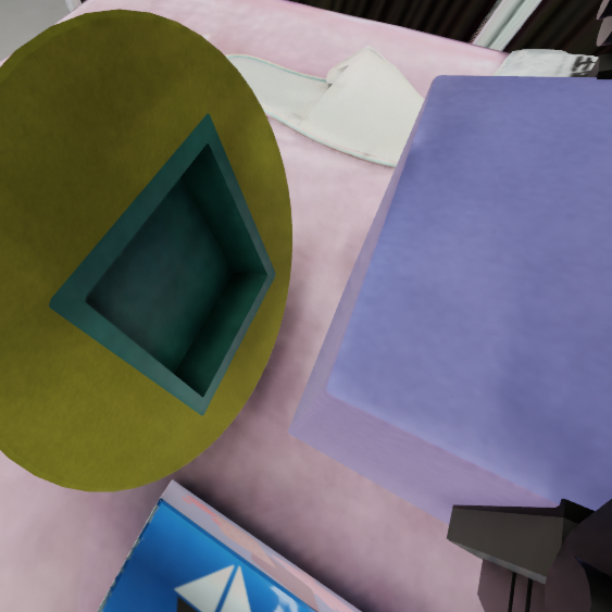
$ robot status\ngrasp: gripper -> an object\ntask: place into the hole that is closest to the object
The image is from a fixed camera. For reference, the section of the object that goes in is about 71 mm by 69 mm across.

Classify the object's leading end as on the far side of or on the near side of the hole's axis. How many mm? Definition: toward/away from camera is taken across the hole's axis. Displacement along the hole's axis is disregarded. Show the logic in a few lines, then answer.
Leading end at (339, 300), hole at (205, 284)
Gap along the axis ≈ 49.6 mm
Pushed straight in, it lands at (200, 279)
Its miss has a component of 6.0 px to the near side
Scale that way ≈ 1.67 px/mm
Offset = 6.0 / 1.67 = 3.6 mm
So: Near side, 3.6 mm
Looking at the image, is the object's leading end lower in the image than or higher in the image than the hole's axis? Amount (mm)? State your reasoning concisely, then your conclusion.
Leading end at (339, 300), hole at (205, 284)
Gap along the axis ≈ 49.6 mm
Pushed straight in, it lands at (200, 279)
Its miss has a component of 3.3 px toward the top of the picture
Scale that way ≈ 2.6 px/mm
Offset = 3.3 / 2.6 = 1.3 mm
So: Higher, 1.3 mm
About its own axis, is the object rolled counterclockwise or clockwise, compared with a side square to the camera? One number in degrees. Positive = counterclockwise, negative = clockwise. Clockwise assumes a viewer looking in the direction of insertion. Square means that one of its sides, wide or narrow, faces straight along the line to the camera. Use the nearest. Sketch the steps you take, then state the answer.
Across its leading end, its midline runs from (293, 421) to (374, 208)
Square to the camera, that would run from (295, 412) to (390, 169)
So it's rolled about 31° clockwise
So: -31
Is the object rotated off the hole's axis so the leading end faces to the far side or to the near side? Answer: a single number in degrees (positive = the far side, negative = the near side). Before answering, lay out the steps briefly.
If it were straight, the object would be seen about 76° from end-on
It's seen about 91° from end-on
Its tail end leans 91 - 76 = 15° to the far side, so its leading end points to the near side
So: -15
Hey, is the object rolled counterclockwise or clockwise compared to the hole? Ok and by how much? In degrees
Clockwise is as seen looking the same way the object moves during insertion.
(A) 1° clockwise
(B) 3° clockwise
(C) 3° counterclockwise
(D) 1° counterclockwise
C
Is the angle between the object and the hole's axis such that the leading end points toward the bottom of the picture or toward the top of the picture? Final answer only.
Up
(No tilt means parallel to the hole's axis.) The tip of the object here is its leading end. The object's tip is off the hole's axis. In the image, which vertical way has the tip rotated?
Up
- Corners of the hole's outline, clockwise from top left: (208, 141), (267, 275), (203, 397), (82, 300)
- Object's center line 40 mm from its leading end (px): (543, 360)
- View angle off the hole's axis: 51°
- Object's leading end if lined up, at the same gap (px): (342, 305)
